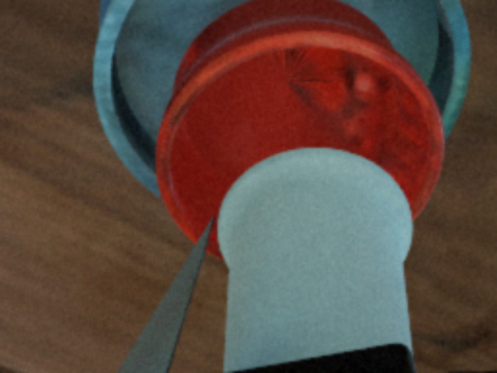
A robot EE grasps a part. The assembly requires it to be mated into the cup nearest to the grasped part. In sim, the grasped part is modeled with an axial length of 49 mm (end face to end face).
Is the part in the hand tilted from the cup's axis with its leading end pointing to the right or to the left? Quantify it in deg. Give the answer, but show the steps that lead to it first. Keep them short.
Leading end at [314, 225]
20 mm back along its center line: [317, 315]
If it were straight, that would be at [333, 314]
The difference has a component of 15.8 px to the left
At about 7.28 px/mm, that's 15.8 / 7.28 = 2.2 mm
Its rear end leans asin(2.2 / 20) = 6° that way, so its leading end points to the right
Answer: right, 6 degrees
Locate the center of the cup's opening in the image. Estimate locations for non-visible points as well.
[302, 163]
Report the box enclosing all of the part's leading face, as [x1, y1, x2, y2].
[218, 145, 411, 298]
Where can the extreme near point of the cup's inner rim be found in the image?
[279, 51]
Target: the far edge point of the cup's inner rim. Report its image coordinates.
[323, 263]
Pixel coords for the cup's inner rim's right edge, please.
[432, 137]
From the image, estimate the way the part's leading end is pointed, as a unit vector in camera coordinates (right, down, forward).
[-0.02, -0.53, 0.85]
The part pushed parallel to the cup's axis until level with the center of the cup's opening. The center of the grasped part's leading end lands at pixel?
[302, 163]
